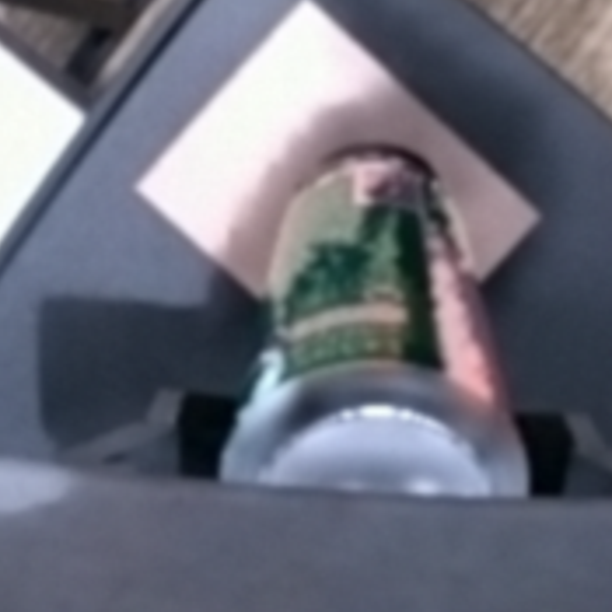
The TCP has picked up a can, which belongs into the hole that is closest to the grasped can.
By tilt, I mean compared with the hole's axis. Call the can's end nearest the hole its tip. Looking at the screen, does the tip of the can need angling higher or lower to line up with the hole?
Lower
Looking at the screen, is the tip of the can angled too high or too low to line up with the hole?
Too high
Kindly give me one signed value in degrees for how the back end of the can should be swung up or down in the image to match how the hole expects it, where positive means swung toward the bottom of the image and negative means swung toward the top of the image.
-11°
